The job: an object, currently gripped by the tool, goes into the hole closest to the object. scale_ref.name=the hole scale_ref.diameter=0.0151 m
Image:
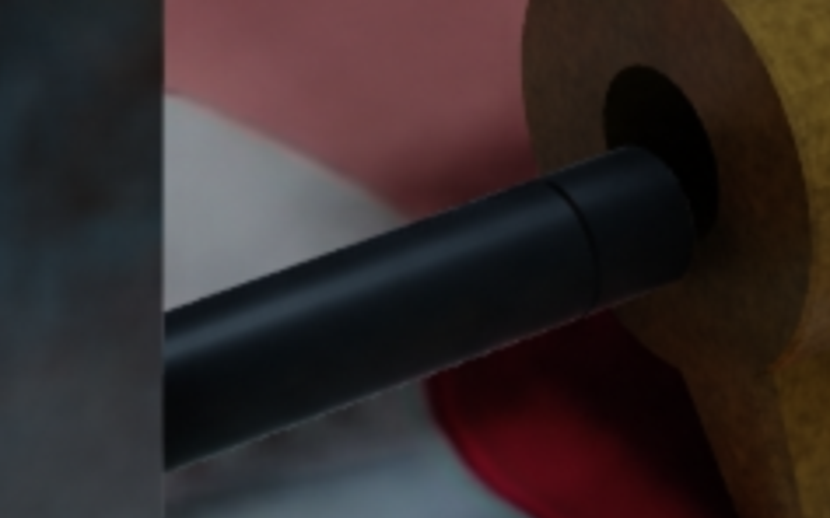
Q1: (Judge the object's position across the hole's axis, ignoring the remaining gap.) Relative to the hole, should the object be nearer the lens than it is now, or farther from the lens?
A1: Nearer
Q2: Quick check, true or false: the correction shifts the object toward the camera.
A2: True
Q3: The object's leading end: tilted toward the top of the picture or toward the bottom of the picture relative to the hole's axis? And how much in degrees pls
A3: 1° down
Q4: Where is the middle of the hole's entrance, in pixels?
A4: (660, 155)
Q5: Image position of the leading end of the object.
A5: (653, 213)
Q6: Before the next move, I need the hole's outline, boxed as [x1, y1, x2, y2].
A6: [603, 64, 719, 246]
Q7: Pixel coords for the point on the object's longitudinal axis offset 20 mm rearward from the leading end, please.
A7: (449, 288)
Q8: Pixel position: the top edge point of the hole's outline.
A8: (626, 66)
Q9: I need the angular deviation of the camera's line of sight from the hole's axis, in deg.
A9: 58
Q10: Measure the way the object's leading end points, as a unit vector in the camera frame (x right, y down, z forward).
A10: [0.83, -0.29, 0.47]
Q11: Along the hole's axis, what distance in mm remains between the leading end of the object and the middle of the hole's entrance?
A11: 1 mm
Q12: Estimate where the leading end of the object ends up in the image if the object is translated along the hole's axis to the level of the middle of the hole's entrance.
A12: (664, 209)
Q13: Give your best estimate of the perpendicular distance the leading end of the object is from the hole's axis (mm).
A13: 5
